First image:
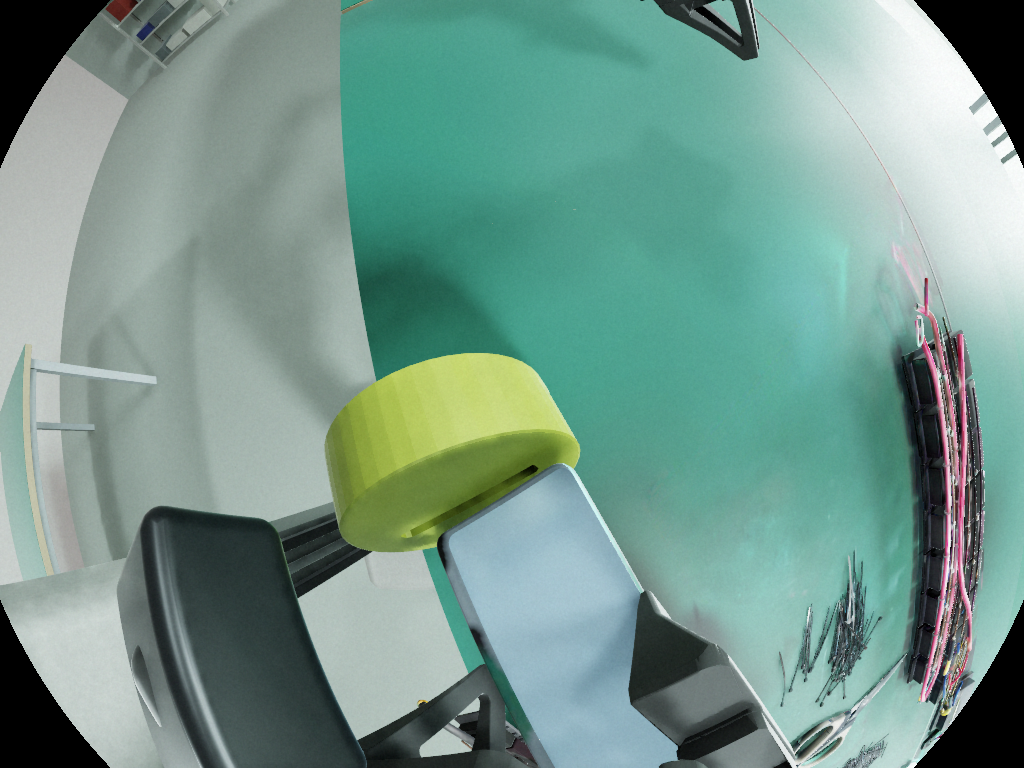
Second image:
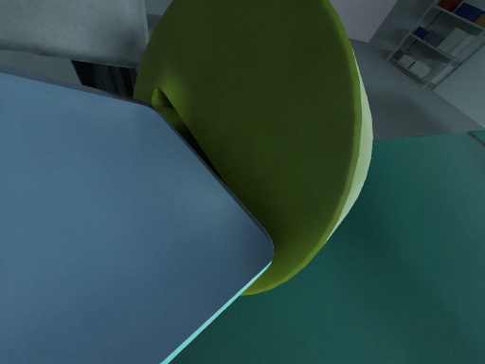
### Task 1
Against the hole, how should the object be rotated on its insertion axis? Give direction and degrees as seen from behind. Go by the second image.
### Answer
Clockwise 8°

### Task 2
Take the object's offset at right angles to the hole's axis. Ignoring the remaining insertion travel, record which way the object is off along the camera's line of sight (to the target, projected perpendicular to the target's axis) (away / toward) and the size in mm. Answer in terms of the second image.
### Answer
Toward, 16.5 mm

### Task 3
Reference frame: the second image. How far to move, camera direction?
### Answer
16.5 mm away from the camera.

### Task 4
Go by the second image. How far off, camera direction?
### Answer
16.5 mm too close to the camera.

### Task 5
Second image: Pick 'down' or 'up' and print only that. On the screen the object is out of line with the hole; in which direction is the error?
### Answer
down

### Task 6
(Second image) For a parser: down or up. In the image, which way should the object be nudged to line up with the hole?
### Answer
up

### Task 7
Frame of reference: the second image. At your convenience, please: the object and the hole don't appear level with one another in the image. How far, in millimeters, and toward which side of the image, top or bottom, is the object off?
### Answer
Toward the bottom, 6.6 mm
